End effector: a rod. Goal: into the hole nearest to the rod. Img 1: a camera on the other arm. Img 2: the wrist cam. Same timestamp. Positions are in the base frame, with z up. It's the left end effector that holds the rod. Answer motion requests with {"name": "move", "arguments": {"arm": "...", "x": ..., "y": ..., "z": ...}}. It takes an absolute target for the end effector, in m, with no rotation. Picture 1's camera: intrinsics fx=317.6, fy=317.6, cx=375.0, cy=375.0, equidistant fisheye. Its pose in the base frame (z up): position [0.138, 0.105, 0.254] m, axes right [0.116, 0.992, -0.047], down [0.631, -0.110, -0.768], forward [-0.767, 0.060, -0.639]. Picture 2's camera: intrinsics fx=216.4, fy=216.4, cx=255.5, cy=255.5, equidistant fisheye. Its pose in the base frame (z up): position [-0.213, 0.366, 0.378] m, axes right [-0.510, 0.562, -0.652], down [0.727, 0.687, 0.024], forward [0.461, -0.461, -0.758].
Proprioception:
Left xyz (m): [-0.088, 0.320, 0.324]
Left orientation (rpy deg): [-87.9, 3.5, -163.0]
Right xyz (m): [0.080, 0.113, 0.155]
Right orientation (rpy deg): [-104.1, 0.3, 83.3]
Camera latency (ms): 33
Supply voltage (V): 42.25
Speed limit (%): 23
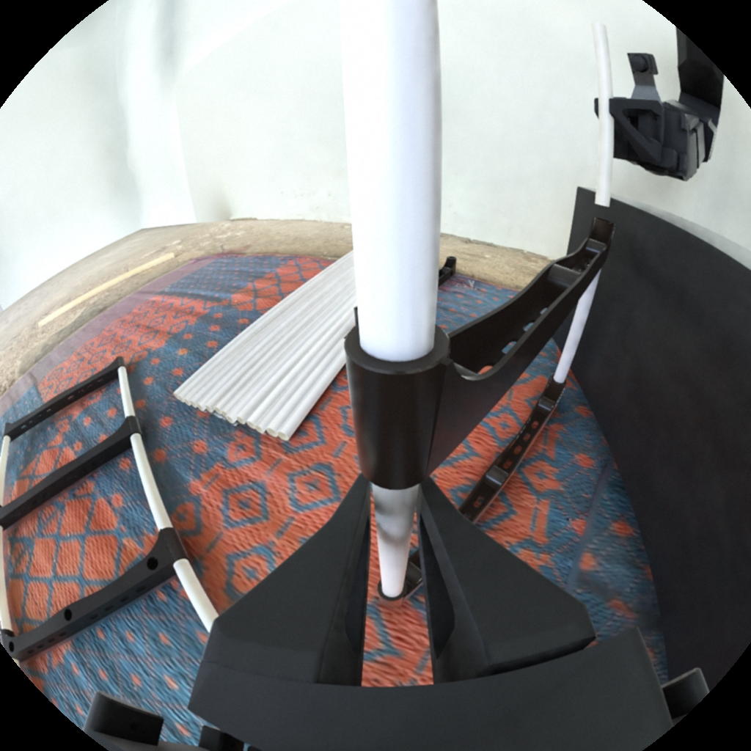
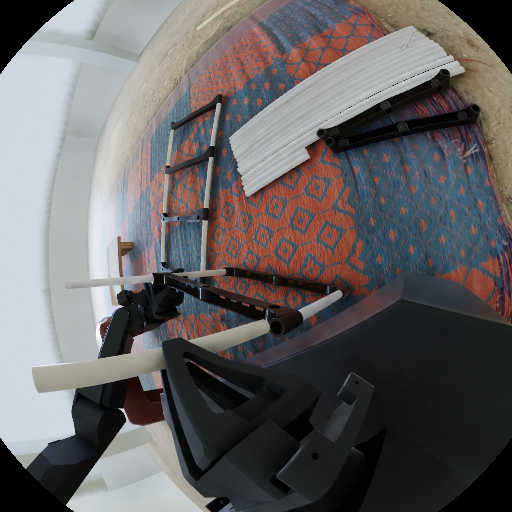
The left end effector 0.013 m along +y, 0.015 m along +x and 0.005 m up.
{"name": "move", "arguments": {"arm": "left", "x": -0.073, "y": 0.333, "z": 0.329}}
